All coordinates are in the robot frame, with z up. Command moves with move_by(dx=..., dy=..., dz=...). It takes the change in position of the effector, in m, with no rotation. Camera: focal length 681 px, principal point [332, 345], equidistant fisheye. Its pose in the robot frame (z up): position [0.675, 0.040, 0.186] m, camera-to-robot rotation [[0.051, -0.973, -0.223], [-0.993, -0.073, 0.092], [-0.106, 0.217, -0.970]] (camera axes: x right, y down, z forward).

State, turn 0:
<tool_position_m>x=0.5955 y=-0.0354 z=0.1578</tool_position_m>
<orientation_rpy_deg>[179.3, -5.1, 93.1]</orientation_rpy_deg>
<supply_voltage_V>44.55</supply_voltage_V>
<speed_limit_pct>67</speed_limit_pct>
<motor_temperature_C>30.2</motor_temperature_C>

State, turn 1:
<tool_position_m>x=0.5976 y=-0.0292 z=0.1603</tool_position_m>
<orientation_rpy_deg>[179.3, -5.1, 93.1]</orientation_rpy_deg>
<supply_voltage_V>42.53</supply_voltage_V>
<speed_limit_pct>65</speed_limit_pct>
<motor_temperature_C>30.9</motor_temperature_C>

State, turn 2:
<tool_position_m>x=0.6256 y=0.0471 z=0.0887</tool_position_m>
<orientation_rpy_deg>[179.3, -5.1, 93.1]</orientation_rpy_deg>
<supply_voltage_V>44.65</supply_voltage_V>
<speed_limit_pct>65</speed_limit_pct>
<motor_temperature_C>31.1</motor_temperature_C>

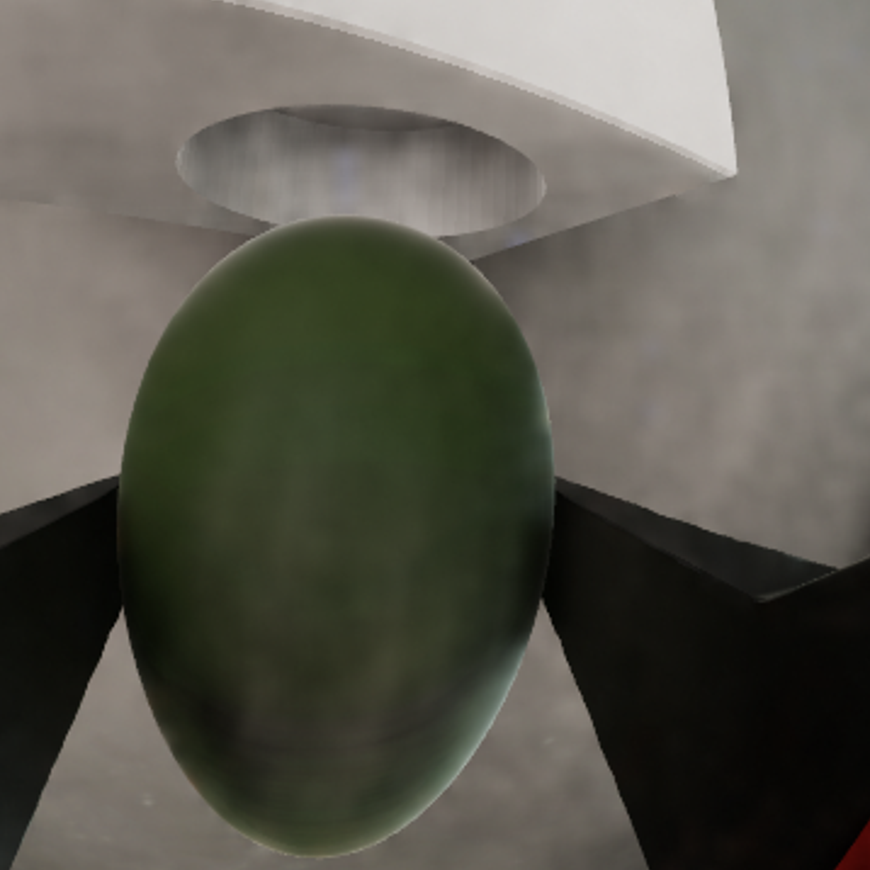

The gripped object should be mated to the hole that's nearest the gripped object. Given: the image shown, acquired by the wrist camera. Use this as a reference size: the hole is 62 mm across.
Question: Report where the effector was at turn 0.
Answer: x=0.5955 y=-0.0354 z=0.1578

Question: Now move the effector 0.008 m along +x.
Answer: move_by(dx=0.0080, dy=0.0000, dz=0.0000)
